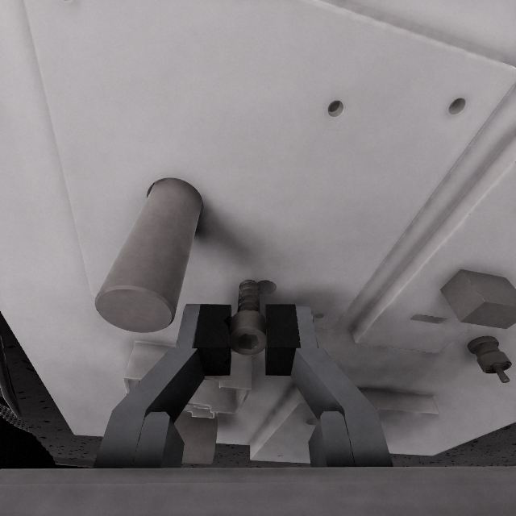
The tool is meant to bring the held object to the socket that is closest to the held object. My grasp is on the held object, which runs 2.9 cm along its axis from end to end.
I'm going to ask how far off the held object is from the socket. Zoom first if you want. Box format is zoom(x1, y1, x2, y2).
zoom(190, 250, 300, 360)
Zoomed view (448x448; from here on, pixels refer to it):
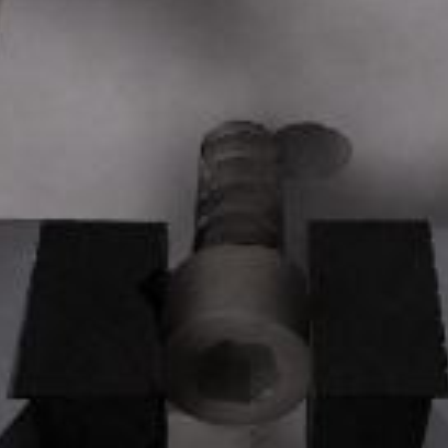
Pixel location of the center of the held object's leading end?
(241, 151)
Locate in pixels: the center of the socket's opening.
(307, 154)
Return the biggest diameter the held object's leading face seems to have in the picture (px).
84 px
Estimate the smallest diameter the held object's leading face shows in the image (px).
66 px
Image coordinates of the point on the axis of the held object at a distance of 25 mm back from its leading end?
(235, 340)
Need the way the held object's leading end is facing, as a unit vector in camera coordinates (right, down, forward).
[-0.01, -0.52, 0.86]
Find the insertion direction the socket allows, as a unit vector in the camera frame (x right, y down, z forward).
[-0.01, -0.68, 0.73]
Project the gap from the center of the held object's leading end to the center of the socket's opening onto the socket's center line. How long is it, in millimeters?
2 mm
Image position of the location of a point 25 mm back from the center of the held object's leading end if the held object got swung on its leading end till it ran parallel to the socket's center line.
(238, 379)
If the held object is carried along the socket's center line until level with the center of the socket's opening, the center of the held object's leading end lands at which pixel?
(242, 139)
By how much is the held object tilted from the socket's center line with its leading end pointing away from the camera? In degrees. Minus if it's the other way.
+11.7
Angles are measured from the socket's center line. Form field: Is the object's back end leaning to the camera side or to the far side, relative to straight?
The back end leans 11.7° to the camera side.
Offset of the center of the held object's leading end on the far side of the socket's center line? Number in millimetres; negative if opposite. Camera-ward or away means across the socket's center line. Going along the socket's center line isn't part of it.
-2
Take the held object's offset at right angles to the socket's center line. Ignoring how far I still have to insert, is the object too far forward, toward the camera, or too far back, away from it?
It's too far forward.
